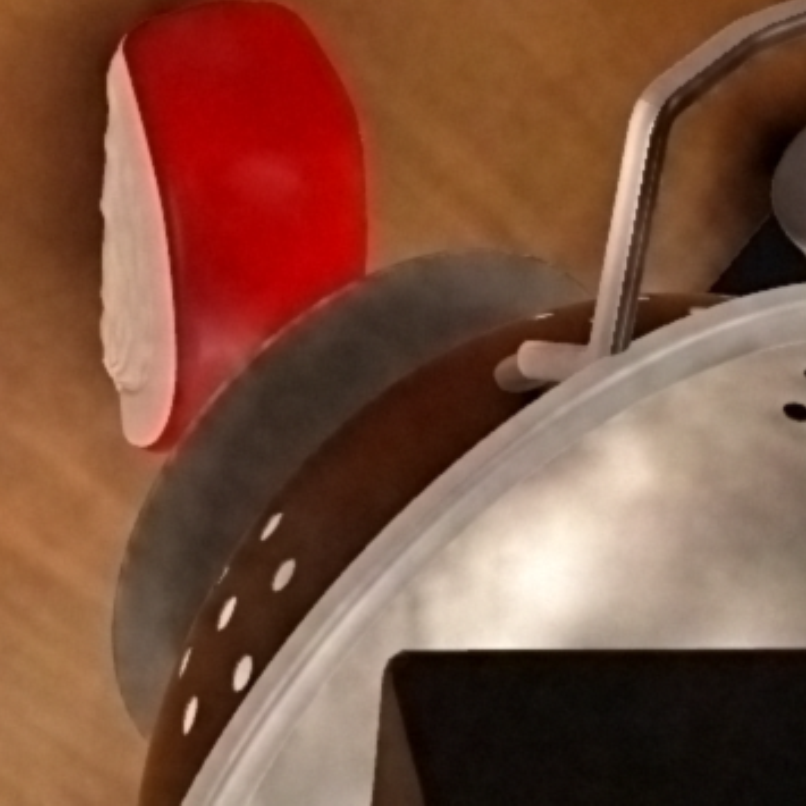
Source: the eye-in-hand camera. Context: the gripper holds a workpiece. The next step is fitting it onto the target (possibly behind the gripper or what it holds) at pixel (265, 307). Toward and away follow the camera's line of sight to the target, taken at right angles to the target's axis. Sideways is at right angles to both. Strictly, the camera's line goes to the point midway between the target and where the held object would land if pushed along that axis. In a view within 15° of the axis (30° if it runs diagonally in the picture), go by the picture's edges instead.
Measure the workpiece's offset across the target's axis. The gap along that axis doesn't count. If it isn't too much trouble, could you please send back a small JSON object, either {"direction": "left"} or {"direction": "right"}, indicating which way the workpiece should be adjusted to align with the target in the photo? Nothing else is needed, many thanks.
{"direction": "right"}
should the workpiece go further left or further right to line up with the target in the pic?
further right
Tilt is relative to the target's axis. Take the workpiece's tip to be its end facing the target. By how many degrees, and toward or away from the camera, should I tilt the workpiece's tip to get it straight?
7 degrees, away from the camera.
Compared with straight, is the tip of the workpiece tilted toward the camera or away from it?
The tip is tilted 7° toward the camera.
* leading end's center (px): (384, 520)
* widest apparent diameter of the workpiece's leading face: 629 px
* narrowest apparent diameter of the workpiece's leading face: 401 px
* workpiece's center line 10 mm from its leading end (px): (446, 593)
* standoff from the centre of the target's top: 38.8 mm
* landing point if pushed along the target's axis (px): (221, 320)
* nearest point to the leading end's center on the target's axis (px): (435, 502)
